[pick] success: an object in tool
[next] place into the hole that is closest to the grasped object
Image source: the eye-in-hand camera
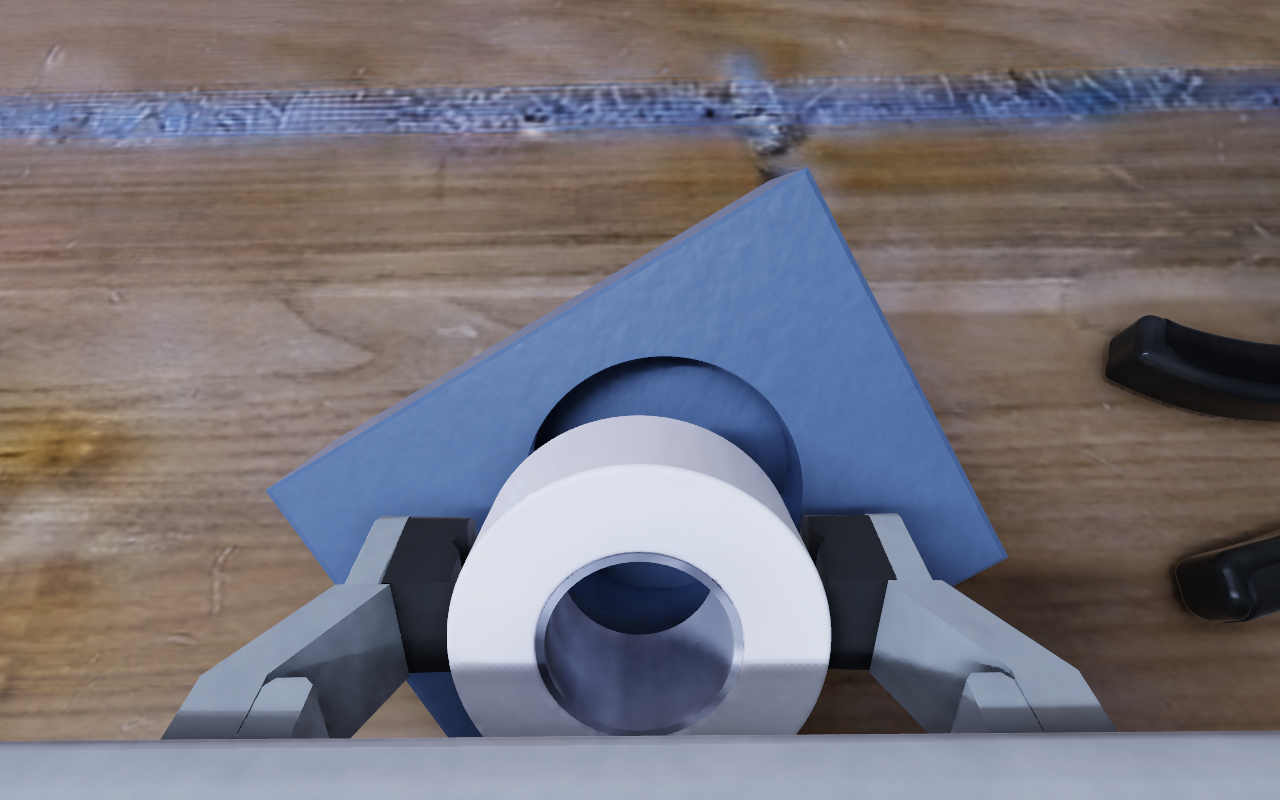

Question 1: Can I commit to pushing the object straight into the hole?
Not yet. Shift the object 5.3 mm right and 5.2 mm towards the camera. Then slide it straight in.
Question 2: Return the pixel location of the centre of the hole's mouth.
(663, 494)
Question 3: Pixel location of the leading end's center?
(638, 565)
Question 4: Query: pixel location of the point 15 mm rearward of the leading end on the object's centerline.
(639, 611)
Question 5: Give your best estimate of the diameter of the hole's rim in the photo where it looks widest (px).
280
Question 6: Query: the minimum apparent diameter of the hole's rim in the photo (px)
264
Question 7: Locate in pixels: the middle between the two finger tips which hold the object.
(638, 542)
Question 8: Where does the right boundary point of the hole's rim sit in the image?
(802, 483)
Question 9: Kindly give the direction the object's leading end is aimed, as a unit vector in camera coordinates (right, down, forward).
[0.00, -0.25, 0.97]
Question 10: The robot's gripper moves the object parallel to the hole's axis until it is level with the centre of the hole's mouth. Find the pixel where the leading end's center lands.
(637, 522)
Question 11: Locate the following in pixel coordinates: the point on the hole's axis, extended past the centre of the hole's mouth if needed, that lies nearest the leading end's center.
(668, 534)
